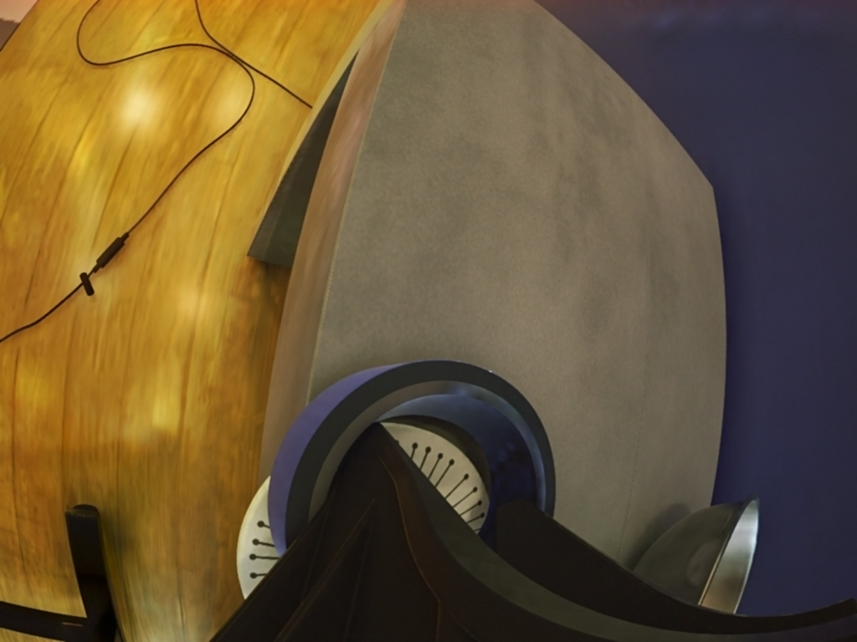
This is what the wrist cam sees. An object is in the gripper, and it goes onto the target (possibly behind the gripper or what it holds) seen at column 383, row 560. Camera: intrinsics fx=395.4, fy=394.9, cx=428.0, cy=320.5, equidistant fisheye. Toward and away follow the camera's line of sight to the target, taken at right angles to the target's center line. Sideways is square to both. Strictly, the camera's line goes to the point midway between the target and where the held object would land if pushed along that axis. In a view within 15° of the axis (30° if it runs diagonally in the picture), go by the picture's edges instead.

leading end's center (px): (407, 501)
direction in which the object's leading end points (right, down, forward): [-0.54, 0.16, 0.83]
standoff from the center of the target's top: 7.0 mm
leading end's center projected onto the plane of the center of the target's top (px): (397, 495)

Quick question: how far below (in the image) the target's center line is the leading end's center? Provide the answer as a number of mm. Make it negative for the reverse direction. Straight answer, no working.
-22.5

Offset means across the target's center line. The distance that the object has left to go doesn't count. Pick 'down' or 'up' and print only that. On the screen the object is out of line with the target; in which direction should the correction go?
down
